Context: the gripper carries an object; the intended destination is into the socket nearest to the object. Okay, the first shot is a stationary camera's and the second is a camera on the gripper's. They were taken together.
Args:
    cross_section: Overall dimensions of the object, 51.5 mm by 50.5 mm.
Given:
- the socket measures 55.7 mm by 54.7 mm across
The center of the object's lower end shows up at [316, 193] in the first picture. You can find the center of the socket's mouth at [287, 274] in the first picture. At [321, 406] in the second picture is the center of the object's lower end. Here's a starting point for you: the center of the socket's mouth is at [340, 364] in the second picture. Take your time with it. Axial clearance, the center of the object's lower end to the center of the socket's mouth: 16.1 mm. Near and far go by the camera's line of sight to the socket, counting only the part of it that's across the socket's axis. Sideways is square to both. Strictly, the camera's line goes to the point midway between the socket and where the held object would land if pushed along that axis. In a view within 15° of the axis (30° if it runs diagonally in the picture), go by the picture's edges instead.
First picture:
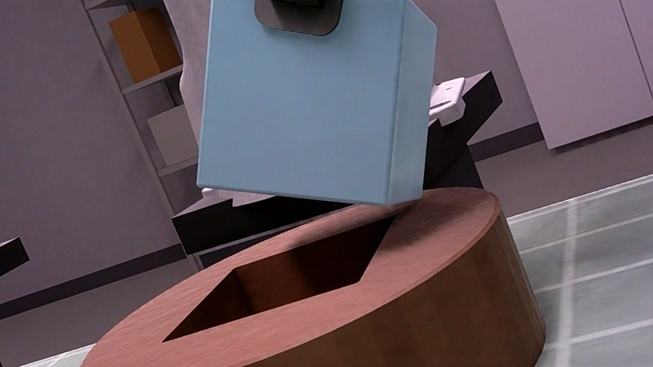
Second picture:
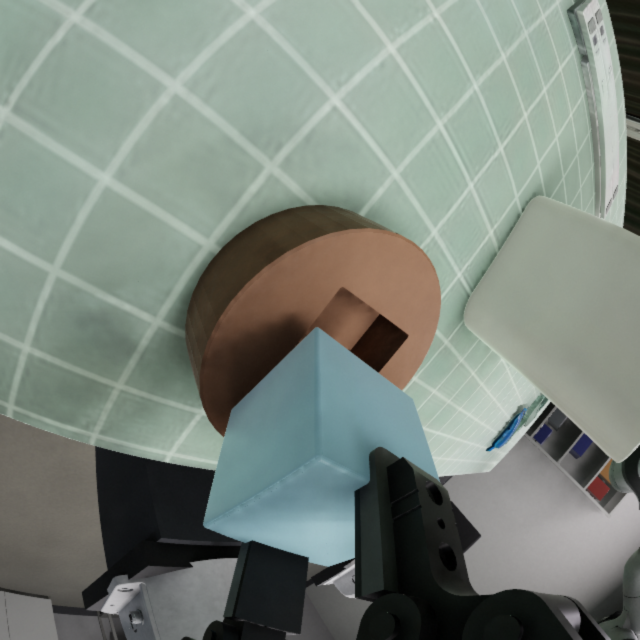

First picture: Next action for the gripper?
Tilt the object's rear end 27.2° to the left and 4.3° nearer to the camera, pivoting on its leading end. Shift the object 16 mm to the left and 7 mm nearer to the camera. Then slide it straight in.

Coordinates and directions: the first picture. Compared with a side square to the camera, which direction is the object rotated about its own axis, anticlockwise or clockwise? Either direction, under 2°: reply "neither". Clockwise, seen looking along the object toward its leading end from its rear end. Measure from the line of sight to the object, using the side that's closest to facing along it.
clockwise
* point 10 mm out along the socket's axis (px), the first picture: [273, 240]
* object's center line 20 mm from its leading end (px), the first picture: [323, 121]
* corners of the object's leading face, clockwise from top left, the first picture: [194, 187], [263, 183], [422, 199], [386, 207]
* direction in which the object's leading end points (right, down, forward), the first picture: [-0.09, 1.00, 0.05]
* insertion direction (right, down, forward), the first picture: [0.37, 0.92, 0.15]
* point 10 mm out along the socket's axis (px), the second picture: [352, 379]
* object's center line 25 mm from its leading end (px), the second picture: [323, 458]
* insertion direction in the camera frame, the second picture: [-0.46, -0.51, 0.72]
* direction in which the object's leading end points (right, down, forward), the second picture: [-0.01, -0.48, 0.88]
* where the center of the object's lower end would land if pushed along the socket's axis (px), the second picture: [303, 379]
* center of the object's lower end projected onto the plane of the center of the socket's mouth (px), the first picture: [338, 246]

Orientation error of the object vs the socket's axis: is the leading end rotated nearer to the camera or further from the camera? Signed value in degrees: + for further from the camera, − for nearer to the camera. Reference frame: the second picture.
18.4

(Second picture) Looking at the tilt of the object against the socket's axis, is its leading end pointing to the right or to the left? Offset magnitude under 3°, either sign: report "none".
right
